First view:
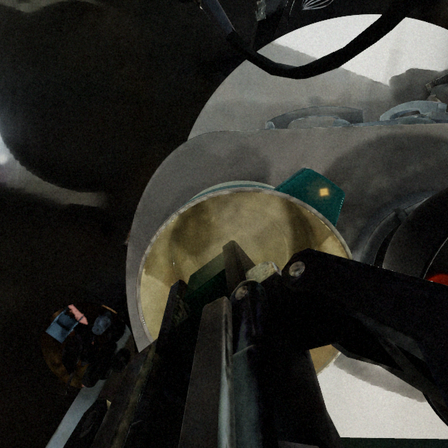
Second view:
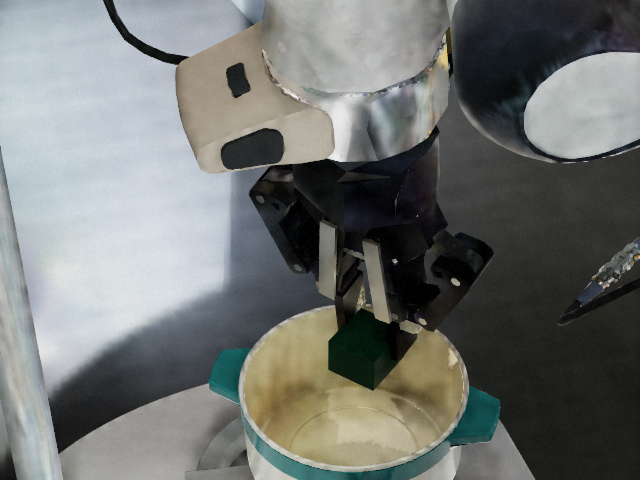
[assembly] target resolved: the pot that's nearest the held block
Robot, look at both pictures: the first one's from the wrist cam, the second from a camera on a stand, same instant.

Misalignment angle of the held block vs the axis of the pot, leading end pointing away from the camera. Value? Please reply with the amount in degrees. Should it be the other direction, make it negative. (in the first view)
0.9
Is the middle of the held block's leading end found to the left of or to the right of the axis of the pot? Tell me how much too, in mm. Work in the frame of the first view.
9 mm left
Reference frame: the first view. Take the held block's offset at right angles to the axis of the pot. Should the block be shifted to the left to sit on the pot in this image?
No
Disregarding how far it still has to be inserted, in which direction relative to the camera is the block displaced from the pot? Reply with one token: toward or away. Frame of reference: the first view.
toward
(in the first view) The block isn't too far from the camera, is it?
No, it isn't.
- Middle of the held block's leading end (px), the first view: [229, 282]
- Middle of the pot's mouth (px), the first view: [246, 298]
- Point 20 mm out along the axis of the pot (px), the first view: [248, 324]
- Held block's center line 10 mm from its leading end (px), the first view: [229, 293]
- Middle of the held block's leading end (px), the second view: [366, 363]
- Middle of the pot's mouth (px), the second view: [353, 382]
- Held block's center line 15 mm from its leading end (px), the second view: [366, 343]
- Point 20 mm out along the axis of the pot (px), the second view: [353, 356]
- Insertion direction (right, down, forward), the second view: [0.02, 0.74, 0.67]
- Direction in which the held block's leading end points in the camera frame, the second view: [0.00, 0.74, 0.67]
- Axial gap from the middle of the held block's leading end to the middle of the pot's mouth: 2 mm
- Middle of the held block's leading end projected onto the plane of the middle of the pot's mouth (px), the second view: [366, 366]
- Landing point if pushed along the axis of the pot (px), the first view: [229, 280]
